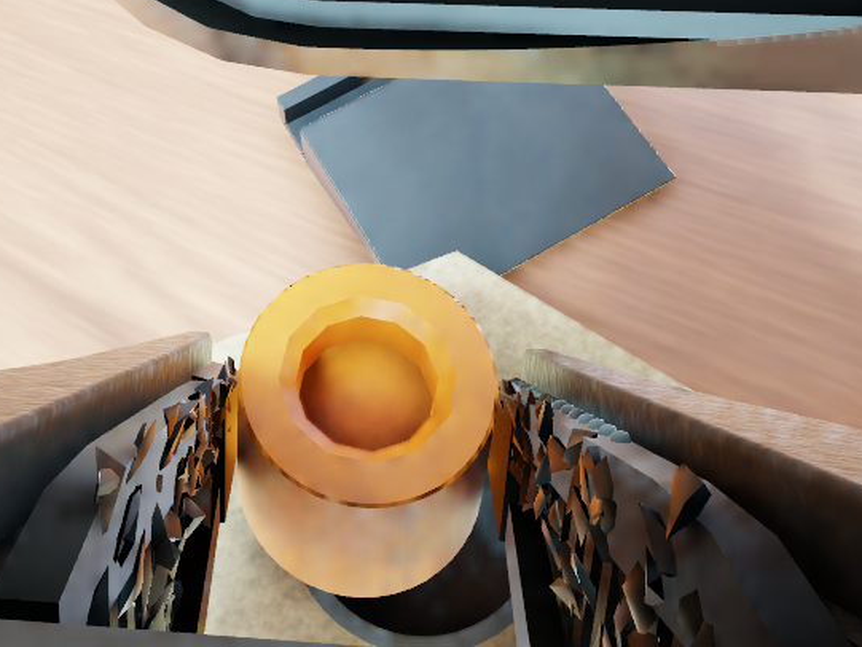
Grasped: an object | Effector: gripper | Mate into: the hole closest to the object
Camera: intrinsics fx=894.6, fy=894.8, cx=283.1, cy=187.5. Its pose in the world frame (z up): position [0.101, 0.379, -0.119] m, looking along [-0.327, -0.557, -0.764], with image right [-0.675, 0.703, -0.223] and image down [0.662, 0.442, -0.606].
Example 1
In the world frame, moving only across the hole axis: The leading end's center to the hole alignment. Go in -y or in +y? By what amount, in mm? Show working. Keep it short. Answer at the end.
Move right ≈ 5.2 mm, along [-0.87, 0.50, 0.00]
Move away from the camera ≈ -2.7 mm, along [-0.50, -0.87, 0.00]
y: 5.2 × 0.5 + -2.7 × -0.87 = 4.9 mm
=> +y, 4.9 mm

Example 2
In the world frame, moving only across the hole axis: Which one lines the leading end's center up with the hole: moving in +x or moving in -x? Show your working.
Move right ≈ 5.2 mm, along [-0.87, 0.50, 0.00]
Move away from the camera ≈ -2.7 mm, along [-0.50, -0.87, 0.00]
x: 5.2 × -0.87 + -2.7 × -0.5 = -3.2 mm
=> -x

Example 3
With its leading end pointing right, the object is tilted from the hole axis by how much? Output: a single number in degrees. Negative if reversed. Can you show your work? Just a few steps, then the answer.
Leading end at [358, 465]
20 mm back along its center line: [364, 405]
If it were straight, that would be at [328, 395]
The difference has a component of 30.2 px right
At about 9.56 px/mm, that's 30.2 / 9.56 = 3.2 mm
Its tail end leans asin(3.2 / 20) = 9° that way, so its leading end points left
=> -9

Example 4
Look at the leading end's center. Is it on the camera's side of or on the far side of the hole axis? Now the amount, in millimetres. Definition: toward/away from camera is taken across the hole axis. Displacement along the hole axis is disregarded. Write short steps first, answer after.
Leading end at [358, 465], hole at [418, 507]
Gap along the axis ≈ 13.2 mm
Pushed straight in, it lands at [374, 501]
Its miss has a component of 20.7 px away from the camera
Scale that way ≈ 7.59 px/mm
Offset = 20.7 / 7.59 = 2.7 mm
=> far side, 2.7 mm

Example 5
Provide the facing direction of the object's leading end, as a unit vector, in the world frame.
[0.08, -0.18, -0.98]

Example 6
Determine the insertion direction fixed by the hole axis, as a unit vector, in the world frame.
[0.00, 0.00, -1.00]

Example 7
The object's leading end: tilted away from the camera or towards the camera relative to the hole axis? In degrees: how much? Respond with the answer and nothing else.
away, 7°

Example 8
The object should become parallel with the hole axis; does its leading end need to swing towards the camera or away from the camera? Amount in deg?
towards, 7°

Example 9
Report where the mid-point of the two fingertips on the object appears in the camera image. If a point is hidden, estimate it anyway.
[362, 392]

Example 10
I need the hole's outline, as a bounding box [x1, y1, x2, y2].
[303, 397, 540, 635]

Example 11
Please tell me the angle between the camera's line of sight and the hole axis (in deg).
19°

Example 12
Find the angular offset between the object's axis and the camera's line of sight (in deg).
18°

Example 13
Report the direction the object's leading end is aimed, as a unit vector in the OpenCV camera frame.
[0.04, 0.57, 0.82]

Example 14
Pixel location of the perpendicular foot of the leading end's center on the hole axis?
[406, 470]
